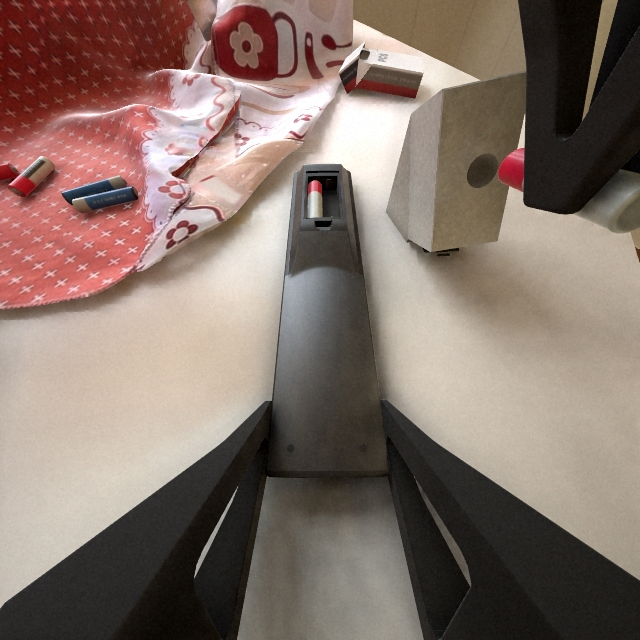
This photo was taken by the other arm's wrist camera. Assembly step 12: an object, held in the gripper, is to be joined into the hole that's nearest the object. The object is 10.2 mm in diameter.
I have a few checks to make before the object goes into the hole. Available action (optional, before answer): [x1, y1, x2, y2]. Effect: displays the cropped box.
[360, 50, 550, 240]
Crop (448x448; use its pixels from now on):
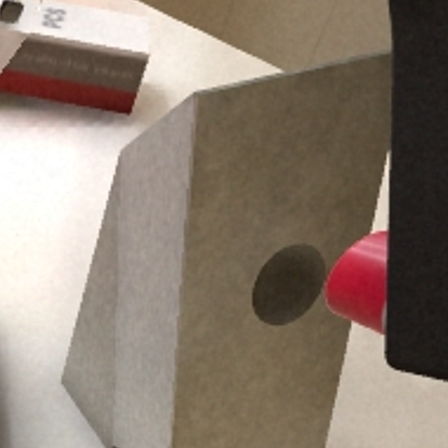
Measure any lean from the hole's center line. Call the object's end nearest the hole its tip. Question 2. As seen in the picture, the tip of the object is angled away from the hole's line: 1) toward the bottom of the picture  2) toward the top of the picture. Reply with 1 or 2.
2
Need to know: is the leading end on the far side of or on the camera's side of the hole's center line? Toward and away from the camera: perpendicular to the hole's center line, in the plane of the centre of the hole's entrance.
Camera's side
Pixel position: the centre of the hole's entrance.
(288, 285)
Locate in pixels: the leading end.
(358, 272)
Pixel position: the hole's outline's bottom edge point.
(279, 325)
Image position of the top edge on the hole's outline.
(297, 243)
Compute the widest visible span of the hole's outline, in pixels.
90 px
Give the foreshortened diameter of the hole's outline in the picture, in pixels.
62 px
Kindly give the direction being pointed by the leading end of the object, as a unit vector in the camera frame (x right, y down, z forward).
[0.00, -0.69, 0.73]
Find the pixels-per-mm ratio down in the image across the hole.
6.1
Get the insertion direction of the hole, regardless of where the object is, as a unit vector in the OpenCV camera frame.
[0.00, -0.50, 0.86]
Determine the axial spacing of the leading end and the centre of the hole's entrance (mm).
34.9 mm
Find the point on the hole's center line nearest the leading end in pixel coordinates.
(435, 272)
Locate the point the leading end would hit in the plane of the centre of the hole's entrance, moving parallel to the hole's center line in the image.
(232, 286)
